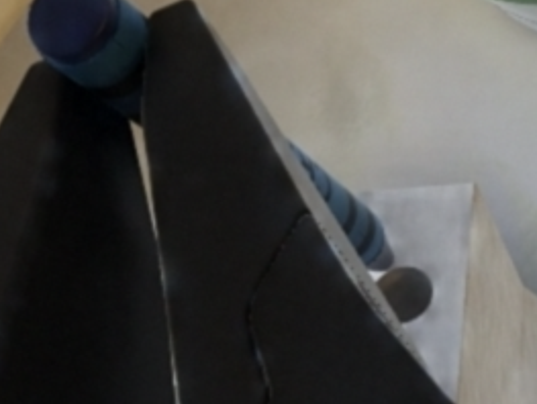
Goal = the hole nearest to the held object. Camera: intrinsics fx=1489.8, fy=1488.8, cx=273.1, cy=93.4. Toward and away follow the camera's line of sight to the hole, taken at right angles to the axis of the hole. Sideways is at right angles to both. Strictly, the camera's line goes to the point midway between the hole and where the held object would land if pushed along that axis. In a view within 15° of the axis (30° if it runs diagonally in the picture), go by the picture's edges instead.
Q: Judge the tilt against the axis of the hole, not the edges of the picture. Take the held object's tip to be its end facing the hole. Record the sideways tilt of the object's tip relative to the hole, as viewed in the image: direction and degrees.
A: Right, 8°

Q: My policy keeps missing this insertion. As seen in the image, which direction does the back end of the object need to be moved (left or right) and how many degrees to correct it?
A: Right, 8 degrees

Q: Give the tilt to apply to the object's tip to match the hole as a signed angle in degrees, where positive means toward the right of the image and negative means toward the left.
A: -8°

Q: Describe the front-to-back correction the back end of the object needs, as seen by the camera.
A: Leaning away from the camera

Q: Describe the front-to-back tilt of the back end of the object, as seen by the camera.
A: Leaning toward the camera
